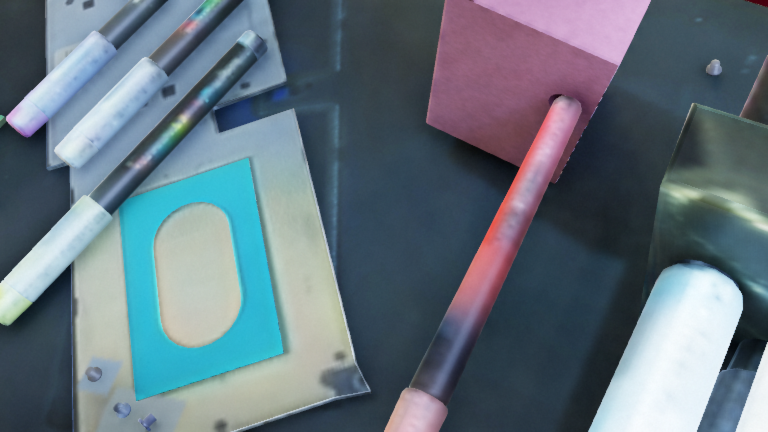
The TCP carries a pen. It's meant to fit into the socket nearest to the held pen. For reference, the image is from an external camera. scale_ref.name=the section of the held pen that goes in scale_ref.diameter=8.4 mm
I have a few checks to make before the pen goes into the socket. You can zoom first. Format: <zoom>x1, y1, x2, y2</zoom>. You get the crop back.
<zoom>490, 40, 650, 200</zoom>
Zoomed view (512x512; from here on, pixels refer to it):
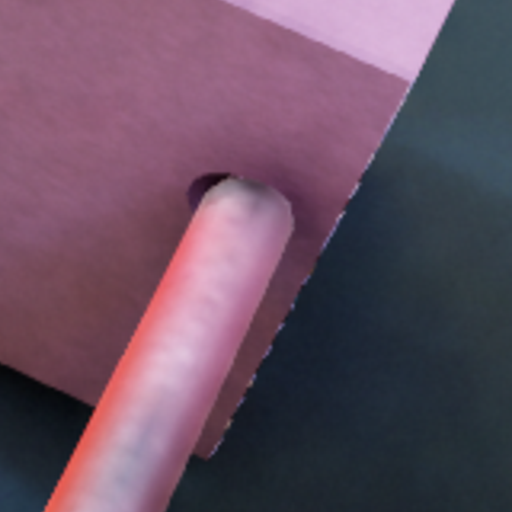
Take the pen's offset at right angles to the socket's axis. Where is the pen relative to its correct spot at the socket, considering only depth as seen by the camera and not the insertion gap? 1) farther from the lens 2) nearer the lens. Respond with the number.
2
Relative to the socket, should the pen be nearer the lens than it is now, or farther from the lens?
Farther
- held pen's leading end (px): (255, 198)
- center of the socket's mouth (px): (238, 209)
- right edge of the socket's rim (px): (288, 233)
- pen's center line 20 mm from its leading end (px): (165, 384)
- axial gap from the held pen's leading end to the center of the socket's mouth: 1.5 mm
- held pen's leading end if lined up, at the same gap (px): (231, 223)
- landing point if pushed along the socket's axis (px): (262, 184)
